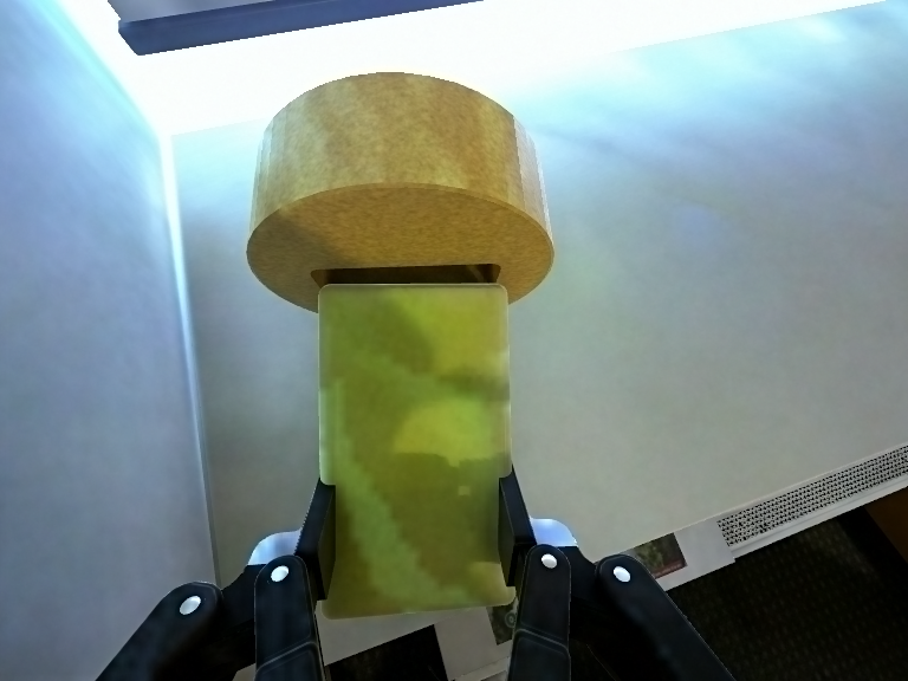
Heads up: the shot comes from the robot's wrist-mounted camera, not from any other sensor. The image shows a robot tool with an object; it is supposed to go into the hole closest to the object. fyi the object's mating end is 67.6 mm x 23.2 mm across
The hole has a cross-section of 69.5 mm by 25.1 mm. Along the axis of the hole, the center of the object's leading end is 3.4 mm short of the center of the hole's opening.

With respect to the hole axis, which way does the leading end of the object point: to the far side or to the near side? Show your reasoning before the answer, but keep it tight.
If it were straight, the object would be seen about 66° from end-on
It's seen about 79° from end-on
Its tail end leans 79 - 66 = 13° to the far side, so its leading end points to the near side
Answer: Near side

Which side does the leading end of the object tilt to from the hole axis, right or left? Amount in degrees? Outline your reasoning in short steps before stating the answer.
Leading end at x=415, y=287
50 mm back along its center line: x=417, y=419
If it were straight, that would be at x=419, y=421
The difference has a component of 1.8 px left
At about 2.8 px/mm, that's 1.8 / 2.8 = 0.6 mm
Its tail end leans asin(0.6 / 50) = 1° that way, so its leading end points right
Answer: Right, 1°

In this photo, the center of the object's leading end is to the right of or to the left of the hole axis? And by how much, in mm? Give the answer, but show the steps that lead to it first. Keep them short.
Leading end at x=415, y=287, hole at x=408, y=281
Gap along the axis ≈ 3.4 mm
Pushed straight in, it lands at x=415, y=279
Its miss has a component of 6.2 px right
Scale that way ≈ 2.61 px/mm
Offset = 6.2 / 2.61 = 2.4 mm
Answer: Right, 2.4 mm

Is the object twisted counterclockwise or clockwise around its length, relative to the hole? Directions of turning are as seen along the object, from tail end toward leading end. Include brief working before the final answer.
Across its leading end, its midline runs from x=327, y=287 to x=499, y=286
Matched to the hole, that would run from x=328, y=288 to x=500, y=286
So it's rolled about 2° clockwise
Answer: Clockwise

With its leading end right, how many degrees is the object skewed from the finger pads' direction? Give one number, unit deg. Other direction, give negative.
-1

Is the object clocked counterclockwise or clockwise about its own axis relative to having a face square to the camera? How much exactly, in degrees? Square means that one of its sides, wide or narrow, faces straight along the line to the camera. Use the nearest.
Counterclockwise, 1°

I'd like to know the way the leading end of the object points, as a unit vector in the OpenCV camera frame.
[-0.02, -1.00, 0.04]
